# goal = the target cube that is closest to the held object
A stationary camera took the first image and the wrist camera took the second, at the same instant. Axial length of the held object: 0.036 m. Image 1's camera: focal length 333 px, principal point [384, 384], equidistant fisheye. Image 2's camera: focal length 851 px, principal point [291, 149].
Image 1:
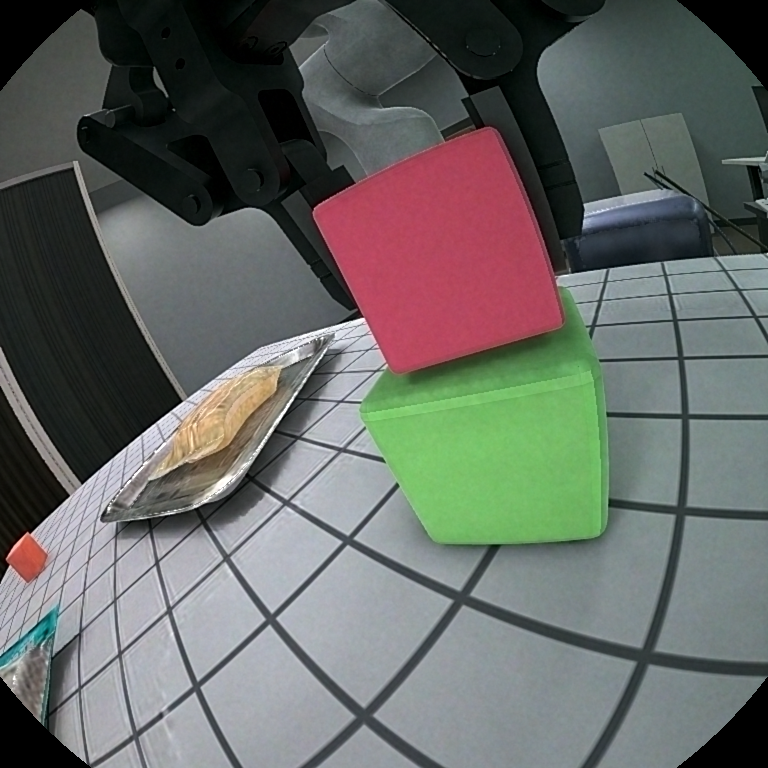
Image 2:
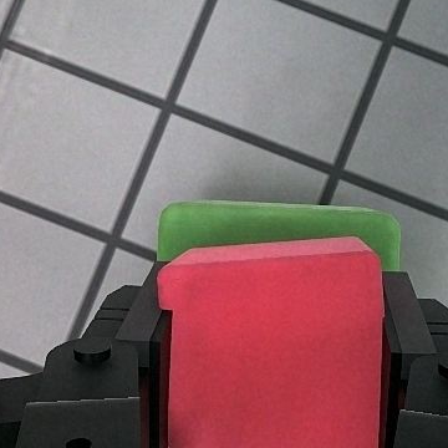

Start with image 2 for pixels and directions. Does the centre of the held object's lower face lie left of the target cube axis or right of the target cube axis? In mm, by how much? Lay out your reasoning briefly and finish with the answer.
Leading end at [279, 333], target cube at [274, 328]
Gap along the axis ≈ 2.9 mm
Pushed straight on, it lands at [280, 330]
Its miss has a component of 5.5 px right
Scale that way ≈ 4.98 px/mm
Offset = 5.5 / 4.98 = 1.1 mm
=> Right, 1.1 mm

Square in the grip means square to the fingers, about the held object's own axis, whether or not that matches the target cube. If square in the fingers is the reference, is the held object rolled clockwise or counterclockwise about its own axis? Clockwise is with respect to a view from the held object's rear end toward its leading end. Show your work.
Across its leading end, its midline runs from [191, 339] to [368, 326]
Square in the fingers, that would run from [190, 329] to [368, 337]
So it's rolled about 7° counterclockwise
=> Counterclockwise

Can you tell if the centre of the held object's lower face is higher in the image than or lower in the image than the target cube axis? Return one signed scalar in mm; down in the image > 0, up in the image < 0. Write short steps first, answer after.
Leading end at [279, 333], target cube at [274, 328]
Gap along the axis ≈ 2.9 mm
Pushed straight on, it lands at [280, 330]
Its miss has a component of 1.7 px down in the image
Scale that way ≈ 5.02 px/mm
Offset = 1.7 / 5.02 = 0.3 mm
=> 0.3

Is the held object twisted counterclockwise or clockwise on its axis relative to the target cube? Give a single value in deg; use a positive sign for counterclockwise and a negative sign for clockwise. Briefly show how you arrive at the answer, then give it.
Across its leading end, its midline runs from [191, 339] to [368, 326]
Matched to the target cube, that would run from [190, 328] to [368, 337]
So it's rolled about 7° counterclockwise
=> 7

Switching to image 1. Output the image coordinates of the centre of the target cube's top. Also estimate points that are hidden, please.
[477, 332]

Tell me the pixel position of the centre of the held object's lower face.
[477, 321]

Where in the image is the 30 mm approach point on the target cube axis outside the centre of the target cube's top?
[427, 211]

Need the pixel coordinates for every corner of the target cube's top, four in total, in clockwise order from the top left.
[416, 322], [563, 281], [595, 358], [353, 406]

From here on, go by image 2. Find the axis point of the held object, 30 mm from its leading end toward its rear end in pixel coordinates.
[277, 366]

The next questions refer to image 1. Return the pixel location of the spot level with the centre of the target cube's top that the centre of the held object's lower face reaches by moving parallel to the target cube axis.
[481, 332]
